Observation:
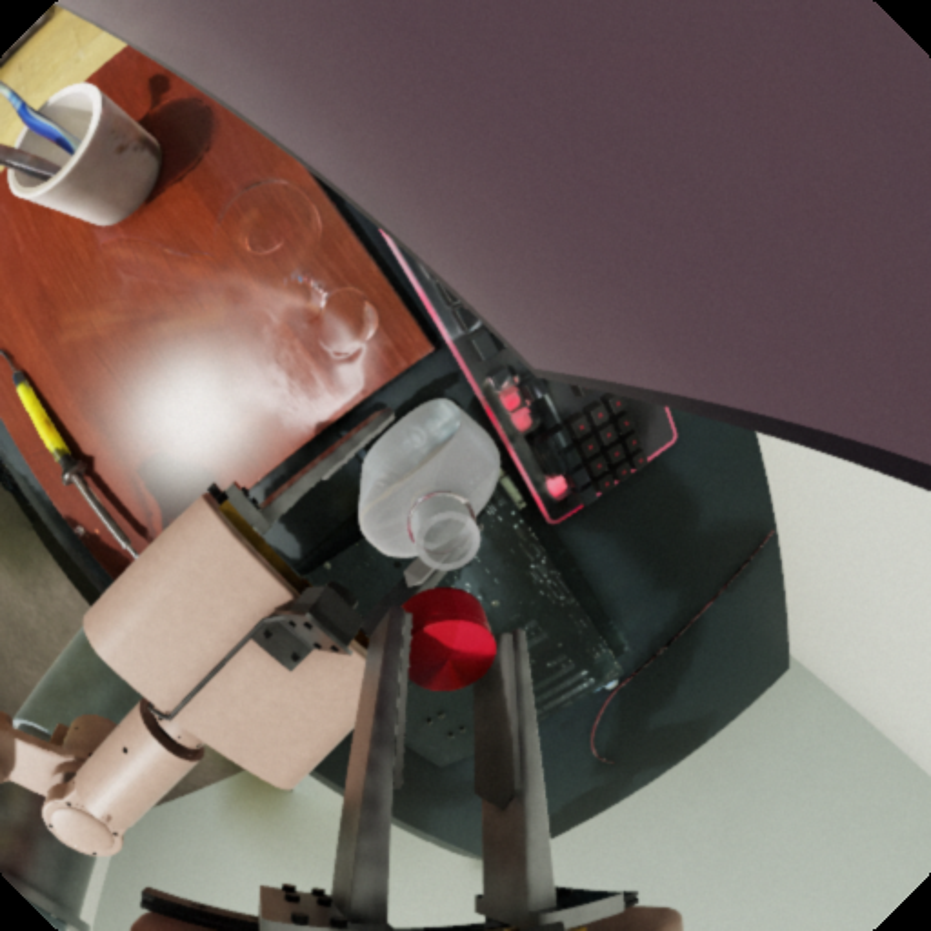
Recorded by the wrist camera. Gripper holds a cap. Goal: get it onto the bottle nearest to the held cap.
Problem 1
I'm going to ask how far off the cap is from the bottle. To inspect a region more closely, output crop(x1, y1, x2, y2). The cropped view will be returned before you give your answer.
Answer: crop(300, 440, 570, 710)
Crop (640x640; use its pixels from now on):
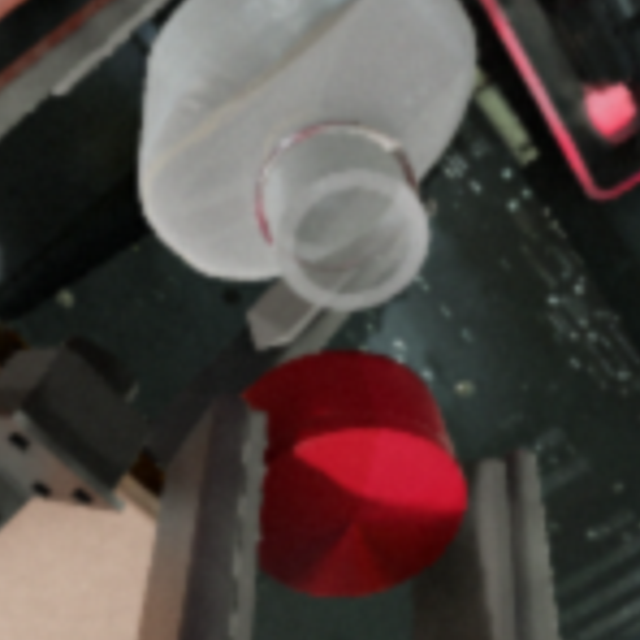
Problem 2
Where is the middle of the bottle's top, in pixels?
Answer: (352, 242)
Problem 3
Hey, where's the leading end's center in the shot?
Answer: (334, 438)
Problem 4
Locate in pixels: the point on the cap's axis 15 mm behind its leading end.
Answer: (351, 506)
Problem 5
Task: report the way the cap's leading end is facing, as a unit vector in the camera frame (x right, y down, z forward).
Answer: [-0.20, -0.28, 0.94]
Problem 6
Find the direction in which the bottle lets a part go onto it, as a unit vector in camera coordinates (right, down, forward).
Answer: [-0.20, -0.27, 0.94]
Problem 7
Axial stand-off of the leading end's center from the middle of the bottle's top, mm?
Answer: 28.9 mm
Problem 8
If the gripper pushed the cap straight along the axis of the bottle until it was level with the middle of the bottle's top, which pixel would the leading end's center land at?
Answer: (307, 334)
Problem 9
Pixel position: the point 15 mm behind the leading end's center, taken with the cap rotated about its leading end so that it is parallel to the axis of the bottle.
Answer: (352, 506)
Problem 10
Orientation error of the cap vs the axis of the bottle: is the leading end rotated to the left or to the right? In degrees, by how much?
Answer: right, 1 deg
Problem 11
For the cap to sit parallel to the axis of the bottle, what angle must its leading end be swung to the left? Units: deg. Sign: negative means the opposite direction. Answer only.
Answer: 1
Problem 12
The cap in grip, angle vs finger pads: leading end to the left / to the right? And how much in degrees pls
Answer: right, 1 deg
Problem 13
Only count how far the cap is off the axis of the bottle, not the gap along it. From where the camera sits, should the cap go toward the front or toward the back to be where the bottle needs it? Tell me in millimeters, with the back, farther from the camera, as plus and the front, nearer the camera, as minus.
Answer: -14.2 mm
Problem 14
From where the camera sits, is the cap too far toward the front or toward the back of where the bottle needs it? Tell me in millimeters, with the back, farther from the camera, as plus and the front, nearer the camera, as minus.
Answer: +14.2 mm
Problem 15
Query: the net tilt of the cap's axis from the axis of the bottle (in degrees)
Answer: 1 deg
